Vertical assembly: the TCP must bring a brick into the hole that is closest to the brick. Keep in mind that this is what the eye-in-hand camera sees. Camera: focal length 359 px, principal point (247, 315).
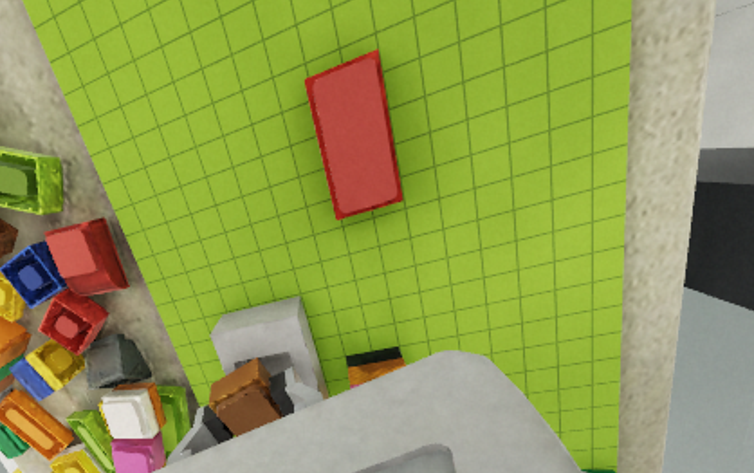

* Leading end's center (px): (249, 390)
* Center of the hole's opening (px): (269, 381)
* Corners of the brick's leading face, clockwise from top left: (210, 384), (257, 356), (287, 395), (242, 420)
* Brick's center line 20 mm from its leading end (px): (250, 412)
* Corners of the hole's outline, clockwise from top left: (233, 362), (288, 351), (304, 400), (250, 409)
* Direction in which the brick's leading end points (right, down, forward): [-0.01, -0.41, 0.91]
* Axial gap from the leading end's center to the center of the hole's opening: 7 mm
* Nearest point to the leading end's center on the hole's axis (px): (267, 388)
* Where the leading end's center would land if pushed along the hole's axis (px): (251, 383)
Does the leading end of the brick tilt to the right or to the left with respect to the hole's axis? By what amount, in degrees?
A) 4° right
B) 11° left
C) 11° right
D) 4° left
B
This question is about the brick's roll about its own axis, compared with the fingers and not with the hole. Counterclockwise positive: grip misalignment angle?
+6°
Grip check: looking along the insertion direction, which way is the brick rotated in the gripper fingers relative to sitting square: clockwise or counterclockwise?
Counterclockwise
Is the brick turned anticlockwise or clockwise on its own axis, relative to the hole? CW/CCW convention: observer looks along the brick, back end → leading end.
Anticlockwise
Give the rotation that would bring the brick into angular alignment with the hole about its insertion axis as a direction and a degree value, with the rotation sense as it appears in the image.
clockwise 16 deg
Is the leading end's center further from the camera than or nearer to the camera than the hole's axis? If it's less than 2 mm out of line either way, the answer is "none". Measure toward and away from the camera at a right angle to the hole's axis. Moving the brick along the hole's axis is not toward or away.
Further
